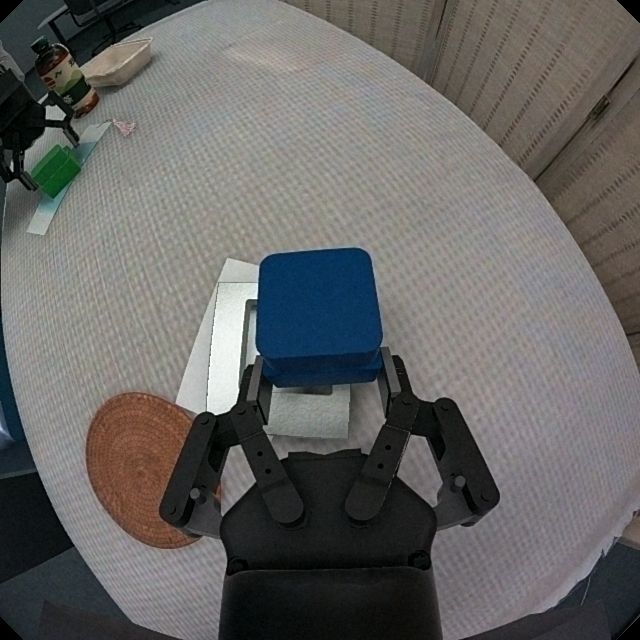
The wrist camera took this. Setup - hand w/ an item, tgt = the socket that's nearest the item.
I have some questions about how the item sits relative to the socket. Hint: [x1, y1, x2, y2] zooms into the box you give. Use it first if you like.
[220, 230, 520, 530]
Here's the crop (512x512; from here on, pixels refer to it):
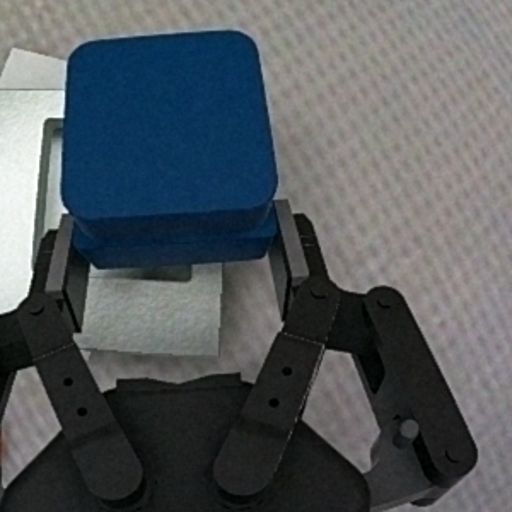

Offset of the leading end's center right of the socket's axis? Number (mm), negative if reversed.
+25.6

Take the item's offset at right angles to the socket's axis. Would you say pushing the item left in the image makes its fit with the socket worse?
No

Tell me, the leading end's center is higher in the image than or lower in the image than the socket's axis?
Higher

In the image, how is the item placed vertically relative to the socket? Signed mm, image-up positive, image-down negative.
+3.1 mm

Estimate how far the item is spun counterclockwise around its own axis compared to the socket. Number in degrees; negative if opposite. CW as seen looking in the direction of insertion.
+6

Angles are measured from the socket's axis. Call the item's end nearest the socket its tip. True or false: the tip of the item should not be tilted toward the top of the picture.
False

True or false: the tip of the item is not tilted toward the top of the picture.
True

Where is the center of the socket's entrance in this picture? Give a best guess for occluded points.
[114, 198]

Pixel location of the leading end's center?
[174, 184]

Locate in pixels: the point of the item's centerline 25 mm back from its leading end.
[170, 157]

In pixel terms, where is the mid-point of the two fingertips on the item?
[176, 227]

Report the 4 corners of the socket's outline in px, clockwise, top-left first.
[44, 117], [198, 123], [191, 283], [30, 272]

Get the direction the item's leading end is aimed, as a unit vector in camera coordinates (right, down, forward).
[0.06, 0.42, 0.91]

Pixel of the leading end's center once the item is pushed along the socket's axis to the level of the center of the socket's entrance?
[175, 190]
